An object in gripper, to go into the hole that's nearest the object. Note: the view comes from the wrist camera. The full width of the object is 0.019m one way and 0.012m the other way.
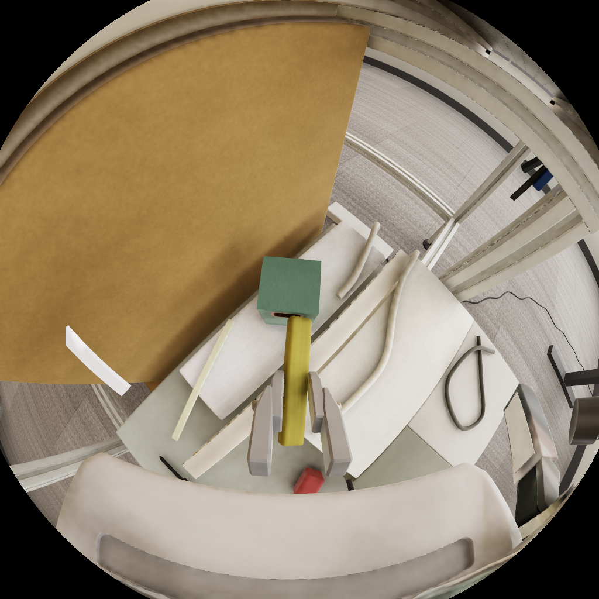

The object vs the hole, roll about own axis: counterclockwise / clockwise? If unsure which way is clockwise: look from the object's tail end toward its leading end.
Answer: clockwise

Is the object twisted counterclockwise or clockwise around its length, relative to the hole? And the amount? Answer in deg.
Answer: 23° clockwise

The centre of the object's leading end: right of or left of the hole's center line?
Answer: right

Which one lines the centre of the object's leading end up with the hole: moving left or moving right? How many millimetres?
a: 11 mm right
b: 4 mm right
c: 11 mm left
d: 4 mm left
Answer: c

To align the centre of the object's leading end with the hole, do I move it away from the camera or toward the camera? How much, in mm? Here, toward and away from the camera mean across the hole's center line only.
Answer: Unclear from this view: probably between 4 mm toward and 14 mm away. A closer look or another angle would help.

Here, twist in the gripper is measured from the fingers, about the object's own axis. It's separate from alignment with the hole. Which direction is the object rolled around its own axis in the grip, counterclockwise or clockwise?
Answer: clockwise

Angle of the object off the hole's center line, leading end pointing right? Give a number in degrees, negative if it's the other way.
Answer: 0

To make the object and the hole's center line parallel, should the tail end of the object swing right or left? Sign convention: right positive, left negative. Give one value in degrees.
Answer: 0

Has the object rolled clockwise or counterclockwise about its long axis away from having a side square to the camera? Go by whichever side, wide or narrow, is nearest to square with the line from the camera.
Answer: clockwise
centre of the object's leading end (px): (299,318)
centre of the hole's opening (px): (287,315)
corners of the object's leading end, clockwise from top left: (287,317), (292,314), (312,318), (306,321)
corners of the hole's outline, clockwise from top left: (273,312), (300,314), (300,318), (274,316)
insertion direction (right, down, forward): [0.08, -0.96, 0.28]
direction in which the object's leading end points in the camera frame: [0.07, -0.93, 0.36]
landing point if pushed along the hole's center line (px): (299,315)
